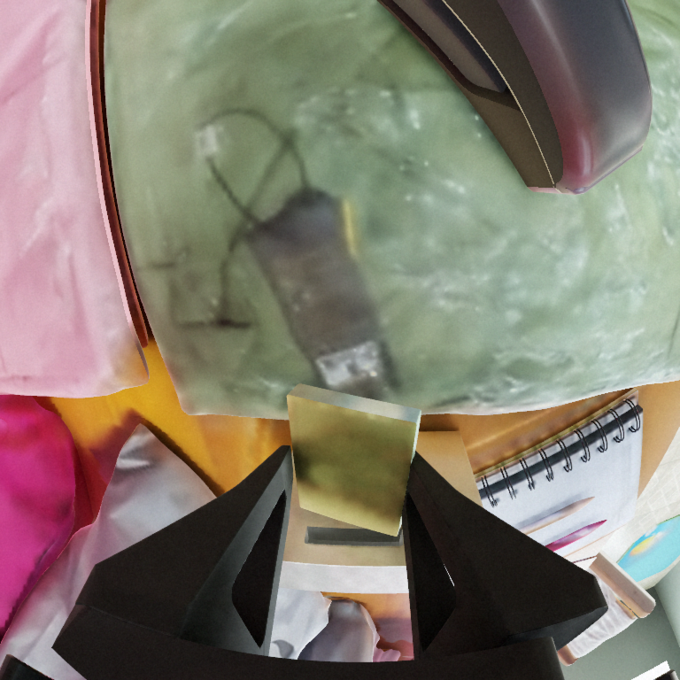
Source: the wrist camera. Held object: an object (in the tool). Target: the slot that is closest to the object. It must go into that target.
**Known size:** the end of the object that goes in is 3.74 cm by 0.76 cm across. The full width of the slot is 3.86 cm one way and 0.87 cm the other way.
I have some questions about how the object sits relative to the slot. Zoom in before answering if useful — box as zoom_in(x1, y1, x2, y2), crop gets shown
zoom_in(220, 350, 450, 580)
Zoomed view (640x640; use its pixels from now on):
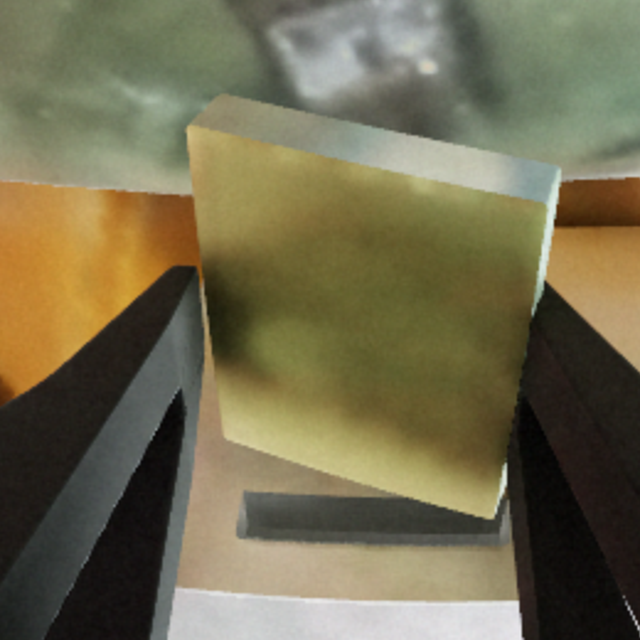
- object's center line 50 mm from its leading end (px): (369, 153)
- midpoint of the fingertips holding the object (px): (354, 310)
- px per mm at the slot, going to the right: 7.1
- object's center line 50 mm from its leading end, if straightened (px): (365, 161)
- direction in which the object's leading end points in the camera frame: [0.00, 0.92, 0.40]
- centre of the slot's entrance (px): (373, 521)
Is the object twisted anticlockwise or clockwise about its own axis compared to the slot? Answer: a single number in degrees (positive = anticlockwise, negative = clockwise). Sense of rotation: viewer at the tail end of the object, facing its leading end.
-19
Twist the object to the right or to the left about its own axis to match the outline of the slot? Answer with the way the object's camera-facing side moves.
right
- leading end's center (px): (362, 463)
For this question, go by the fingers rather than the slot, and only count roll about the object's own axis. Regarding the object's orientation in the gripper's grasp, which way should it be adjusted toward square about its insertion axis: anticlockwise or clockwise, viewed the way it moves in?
Anticlockwise
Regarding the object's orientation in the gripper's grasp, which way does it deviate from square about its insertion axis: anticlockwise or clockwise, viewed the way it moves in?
Clockwise
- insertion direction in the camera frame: [0.01, 0.91, 0.42]
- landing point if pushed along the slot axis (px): (361, 526)
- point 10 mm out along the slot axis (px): (374, 482)
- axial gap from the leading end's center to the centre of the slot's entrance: 15.7 mm
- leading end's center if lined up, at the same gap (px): (375, 458)
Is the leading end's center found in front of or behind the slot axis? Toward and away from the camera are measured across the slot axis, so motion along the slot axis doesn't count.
in front
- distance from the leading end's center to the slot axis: 1.8 mm
